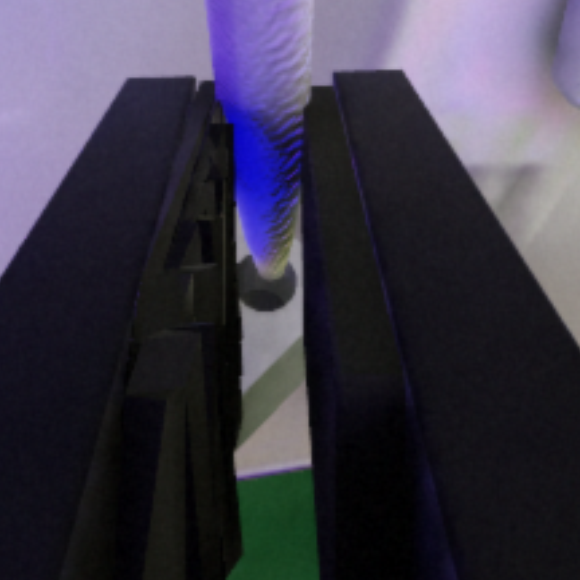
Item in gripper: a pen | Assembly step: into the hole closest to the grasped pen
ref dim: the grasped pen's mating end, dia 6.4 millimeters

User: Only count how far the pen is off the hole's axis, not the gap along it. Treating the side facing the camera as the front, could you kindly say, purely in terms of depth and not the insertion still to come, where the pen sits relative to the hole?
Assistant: In front of it
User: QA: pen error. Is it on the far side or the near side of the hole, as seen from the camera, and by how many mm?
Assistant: Near side, 5 mm
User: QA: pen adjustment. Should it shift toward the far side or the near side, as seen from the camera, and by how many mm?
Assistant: Far side, 5 mm
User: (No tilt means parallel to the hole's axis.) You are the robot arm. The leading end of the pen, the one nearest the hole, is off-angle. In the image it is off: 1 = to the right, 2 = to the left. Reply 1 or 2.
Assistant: 1
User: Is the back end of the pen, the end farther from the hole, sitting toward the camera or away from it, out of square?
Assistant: Away from it
